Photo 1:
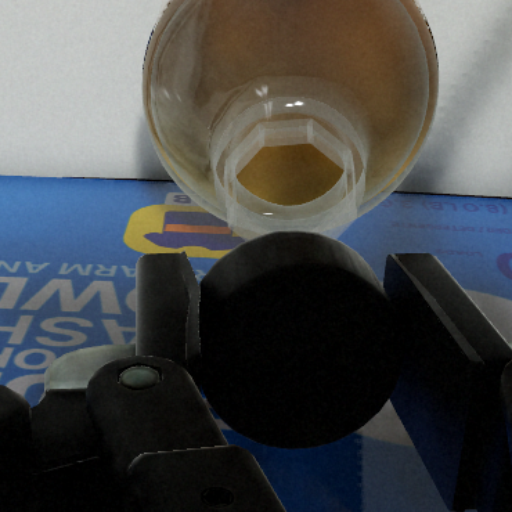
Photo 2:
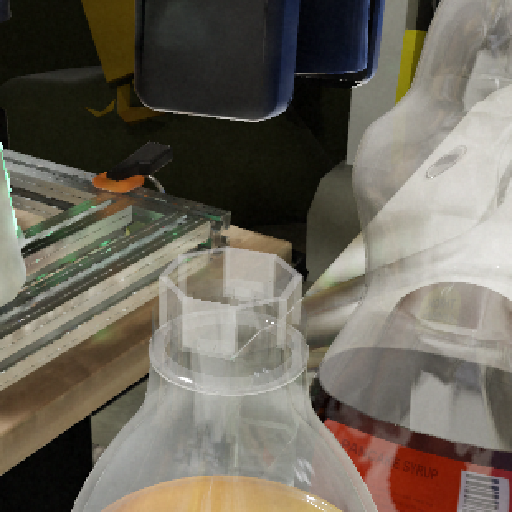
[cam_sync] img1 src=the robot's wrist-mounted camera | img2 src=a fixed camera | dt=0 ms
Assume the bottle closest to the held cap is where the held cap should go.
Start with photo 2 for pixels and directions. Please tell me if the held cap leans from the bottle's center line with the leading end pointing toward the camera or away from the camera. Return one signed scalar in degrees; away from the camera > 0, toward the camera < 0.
-10
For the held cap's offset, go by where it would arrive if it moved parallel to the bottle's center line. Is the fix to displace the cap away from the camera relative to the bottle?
Yes
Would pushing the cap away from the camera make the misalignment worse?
No
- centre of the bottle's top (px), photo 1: (290, 199)
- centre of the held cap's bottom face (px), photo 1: (286, 323)
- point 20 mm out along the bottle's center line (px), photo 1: (291, 245)
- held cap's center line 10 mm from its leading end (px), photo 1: (298, 352)
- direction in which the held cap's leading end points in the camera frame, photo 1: [-0.05, -0.36, 0.93]
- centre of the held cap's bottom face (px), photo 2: (266, 64)
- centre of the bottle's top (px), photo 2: (231, 275)
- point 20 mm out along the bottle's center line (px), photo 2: (233, 164)
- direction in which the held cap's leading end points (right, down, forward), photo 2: [-0.03, 0.94, 0.35]
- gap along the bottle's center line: 37 mm
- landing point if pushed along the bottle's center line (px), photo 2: (258, 283)
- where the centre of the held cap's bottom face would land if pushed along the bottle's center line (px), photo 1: (286, 226)
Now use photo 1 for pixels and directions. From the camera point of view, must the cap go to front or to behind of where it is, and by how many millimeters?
To front, 5 mm
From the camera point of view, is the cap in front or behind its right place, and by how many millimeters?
Behind, 5 mm
